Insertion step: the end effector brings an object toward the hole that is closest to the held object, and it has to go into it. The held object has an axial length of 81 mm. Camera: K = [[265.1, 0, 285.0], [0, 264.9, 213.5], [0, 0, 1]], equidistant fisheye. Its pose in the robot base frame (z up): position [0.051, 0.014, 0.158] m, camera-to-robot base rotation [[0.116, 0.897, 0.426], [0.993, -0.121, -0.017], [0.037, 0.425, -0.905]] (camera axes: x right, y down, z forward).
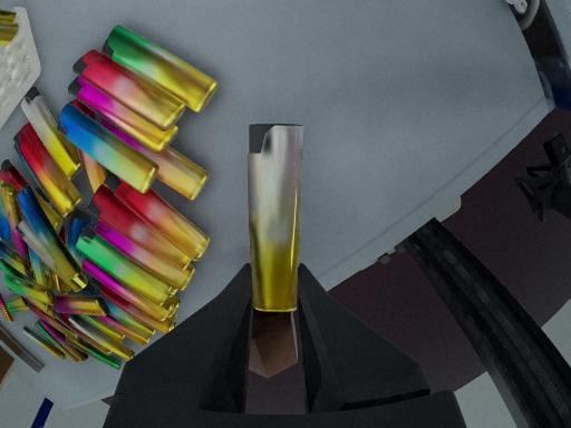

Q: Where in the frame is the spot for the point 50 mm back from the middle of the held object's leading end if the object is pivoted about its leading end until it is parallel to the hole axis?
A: [256, 210]

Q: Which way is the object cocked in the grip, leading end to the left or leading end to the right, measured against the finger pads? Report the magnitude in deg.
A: 0°

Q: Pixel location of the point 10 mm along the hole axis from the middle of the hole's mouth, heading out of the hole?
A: [253, 294]

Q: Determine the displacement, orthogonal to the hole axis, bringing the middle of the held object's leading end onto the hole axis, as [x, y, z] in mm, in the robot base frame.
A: [0.0, -9.4, -3.2]

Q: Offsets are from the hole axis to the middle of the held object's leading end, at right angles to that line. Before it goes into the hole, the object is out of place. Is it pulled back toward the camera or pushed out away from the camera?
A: Pulled back

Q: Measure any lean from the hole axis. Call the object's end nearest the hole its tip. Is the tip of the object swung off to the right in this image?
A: No.

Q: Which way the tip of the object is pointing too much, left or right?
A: It points too much to the left.

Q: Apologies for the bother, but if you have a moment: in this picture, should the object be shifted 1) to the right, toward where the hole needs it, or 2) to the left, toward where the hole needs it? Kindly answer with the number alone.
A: 2

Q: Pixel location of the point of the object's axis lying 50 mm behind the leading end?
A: [274, 203]

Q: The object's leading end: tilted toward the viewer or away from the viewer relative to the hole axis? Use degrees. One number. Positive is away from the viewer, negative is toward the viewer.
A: -6

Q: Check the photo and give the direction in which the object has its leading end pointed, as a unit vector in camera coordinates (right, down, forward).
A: [-0.01, 0.95, 0.31]

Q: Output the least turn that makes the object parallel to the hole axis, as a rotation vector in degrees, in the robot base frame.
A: [0, 7, 8]

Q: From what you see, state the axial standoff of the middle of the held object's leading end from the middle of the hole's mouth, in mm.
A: 3.9 mm

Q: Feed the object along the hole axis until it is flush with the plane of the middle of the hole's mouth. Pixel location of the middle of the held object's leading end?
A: [276, 312]

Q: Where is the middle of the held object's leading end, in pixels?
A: [275, 306]

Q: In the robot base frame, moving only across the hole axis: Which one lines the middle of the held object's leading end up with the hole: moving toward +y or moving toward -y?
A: -y

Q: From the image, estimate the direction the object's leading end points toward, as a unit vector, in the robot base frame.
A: [0.98, -0.13, 0.12]

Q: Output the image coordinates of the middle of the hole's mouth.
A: [257, 309]
